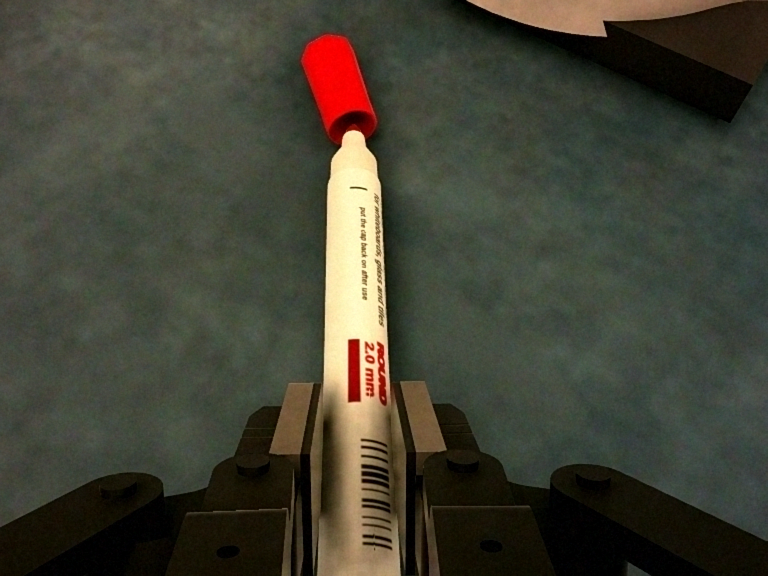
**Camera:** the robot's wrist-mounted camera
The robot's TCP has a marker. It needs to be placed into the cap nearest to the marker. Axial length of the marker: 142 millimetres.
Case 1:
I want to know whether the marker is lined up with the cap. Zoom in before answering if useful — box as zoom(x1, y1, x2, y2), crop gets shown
zoom(290, 70, 440, 220)
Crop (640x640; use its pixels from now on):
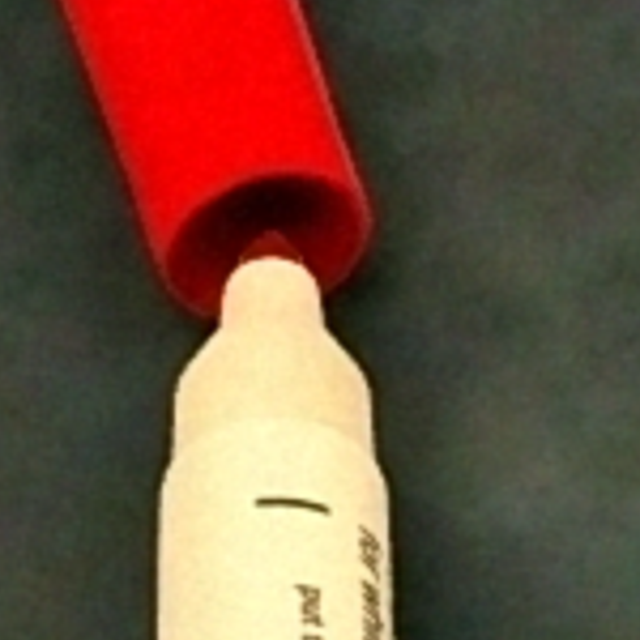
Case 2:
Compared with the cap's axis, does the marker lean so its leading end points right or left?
Right
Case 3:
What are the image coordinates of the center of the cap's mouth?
(266, 246)
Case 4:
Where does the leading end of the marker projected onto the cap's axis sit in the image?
(272, 262)
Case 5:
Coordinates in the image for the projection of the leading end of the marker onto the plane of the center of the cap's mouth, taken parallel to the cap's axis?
(265, 223)
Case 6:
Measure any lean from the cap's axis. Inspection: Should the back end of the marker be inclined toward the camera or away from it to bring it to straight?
The back end should be inclined 12° away from the camera.
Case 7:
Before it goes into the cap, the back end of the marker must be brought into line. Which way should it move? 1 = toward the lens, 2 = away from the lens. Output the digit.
2
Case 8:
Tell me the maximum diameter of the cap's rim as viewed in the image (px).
190 px
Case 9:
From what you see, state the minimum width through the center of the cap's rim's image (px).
127 px
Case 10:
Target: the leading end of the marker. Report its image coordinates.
(270, 239)
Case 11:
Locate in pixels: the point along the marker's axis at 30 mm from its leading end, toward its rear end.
(274, 541)
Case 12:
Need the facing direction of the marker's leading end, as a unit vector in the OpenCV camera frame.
[-0.03, -0.78, 0.63]
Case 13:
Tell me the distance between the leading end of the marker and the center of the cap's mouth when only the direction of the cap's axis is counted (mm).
1.5 mm
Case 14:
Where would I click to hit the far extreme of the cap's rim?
(287, 305)
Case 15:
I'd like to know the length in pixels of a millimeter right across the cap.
14.3
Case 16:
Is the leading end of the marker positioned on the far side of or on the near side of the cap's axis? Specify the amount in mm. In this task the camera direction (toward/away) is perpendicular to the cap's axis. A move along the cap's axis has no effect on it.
Near side, 2.3 mm
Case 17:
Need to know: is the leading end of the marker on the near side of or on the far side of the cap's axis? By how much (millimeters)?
Near side, 2.3 mm
